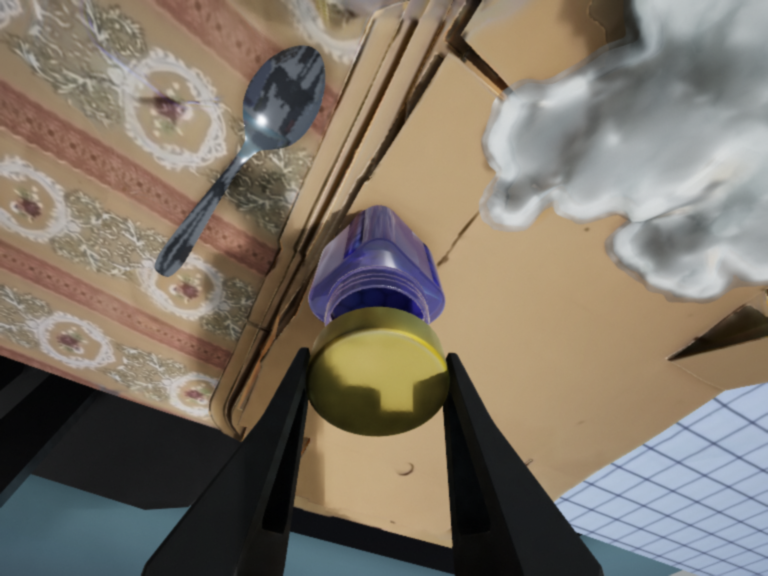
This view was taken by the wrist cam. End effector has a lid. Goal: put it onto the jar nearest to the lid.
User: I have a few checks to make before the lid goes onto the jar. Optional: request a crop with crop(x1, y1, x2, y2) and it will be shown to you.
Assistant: crop(290, 270, 480, 460)
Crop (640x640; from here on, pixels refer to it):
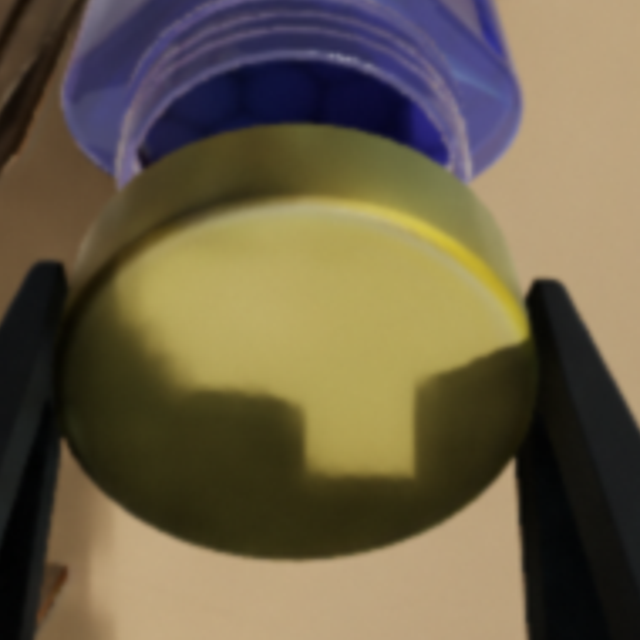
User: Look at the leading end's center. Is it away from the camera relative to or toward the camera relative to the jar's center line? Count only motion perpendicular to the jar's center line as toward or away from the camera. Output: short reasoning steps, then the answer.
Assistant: Leading end at [295, 312], jar at [293, 199]
Gap along the axis ≈ 25.8 mm
Pushed straight on, it lands at [295, 188]
Its miss has a component of 11.4 px toward the camera
Scale that way ≈ 5.37 px/mm
Offset = 11.4 / 5.37 = 2.1 mm
Final answer: toward
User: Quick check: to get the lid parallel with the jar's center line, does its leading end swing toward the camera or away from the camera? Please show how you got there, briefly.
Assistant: If it were straight, the lid would be seen about 44° from end-on
It's seen about 41° from end-on
Its back end leans 44 - 41 = 3° toward the camera, so its leading end points away from the camera
Final answer: toward
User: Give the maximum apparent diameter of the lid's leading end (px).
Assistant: 445 px
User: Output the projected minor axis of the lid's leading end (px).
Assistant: 346 px
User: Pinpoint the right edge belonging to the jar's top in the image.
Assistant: [468, 199]
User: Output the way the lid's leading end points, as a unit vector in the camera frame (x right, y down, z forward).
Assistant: [-0.02, -0.48, 0.88]
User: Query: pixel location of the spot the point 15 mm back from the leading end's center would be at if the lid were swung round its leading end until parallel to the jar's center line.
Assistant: [295, 402]
